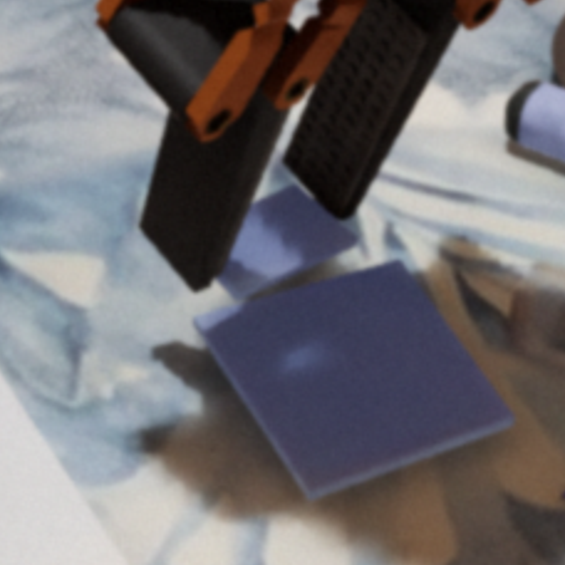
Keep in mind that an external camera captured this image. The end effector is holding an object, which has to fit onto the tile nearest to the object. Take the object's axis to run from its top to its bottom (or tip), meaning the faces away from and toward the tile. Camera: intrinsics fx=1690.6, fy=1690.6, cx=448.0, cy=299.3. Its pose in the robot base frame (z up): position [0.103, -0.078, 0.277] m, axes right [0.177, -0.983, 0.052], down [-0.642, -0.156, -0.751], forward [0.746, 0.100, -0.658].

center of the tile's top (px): [354, 364]
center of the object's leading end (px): [270, 244]
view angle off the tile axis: 47 degrees
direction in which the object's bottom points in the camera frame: [-0.33, 0.61, 0.73]
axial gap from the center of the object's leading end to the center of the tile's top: 25.1 mm
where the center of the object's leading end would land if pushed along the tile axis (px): [271, 325]

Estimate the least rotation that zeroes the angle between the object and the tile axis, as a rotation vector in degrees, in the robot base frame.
[-17, 6, 0]

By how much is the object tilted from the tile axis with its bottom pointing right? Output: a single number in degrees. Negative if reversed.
-16

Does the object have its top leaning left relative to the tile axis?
no

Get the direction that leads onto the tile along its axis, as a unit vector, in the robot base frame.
[0.00, 0.00, -1.00]

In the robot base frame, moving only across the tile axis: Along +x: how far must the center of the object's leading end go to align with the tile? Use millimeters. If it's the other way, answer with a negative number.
-8.3

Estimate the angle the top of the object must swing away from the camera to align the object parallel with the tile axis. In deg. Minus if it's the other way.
+10

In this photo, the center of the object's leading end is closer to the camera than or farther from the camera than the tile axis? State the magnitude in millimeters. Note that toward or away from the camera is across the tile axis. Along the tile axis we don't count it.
farther, 13.3 mm

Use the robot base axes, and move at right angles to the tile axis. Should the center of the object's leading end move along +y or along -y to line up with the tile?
-y
